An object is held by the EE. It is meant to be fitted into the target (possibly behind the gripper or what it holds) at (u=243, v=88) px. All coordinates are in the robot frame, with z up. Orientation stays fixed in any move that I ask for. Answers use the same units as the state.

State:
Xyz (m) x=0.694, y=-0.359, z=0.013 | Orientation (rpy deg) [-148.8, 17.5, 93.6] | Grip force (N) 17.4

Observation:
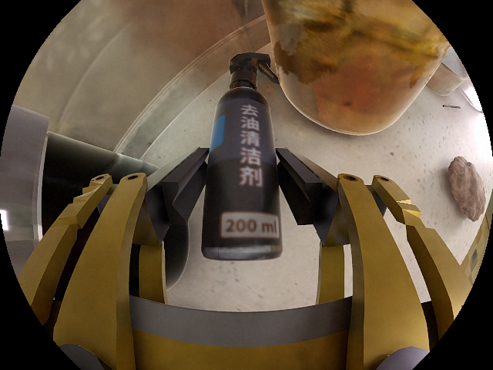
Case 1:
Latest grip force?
17.4 N
